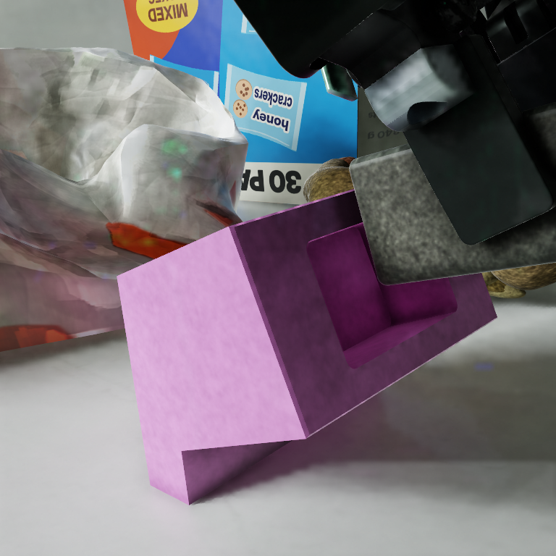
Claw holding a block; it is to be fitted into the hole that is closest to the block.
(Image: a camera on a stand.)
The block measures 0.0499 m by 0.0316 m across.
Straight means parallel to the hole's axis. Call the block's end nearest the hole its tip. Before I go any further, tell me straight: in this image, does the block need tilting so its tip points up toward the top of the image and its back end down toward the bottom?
No

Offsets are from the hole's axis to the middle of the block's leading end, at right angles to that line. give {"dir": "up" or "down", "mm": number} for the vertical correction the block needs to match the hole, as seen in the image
{"dir": "down", "mm": 16.4}

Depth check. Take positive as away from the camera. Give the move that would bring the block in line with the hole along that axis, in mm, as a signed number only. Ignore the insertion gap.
-11.7

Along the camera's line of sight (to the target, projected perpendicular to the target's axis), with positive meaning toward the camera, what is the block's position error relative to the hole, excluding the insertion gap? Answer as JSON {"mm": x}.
{"mm": -11.7}

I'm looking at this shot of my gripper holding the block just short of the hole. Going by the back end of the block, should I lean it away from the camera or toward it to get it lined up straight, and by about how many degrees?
Toward the camera, 4°

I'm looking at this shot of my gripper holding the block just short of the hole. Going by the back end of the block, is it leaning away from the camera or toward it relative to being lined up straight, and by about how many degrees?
Away from the camera, 4°
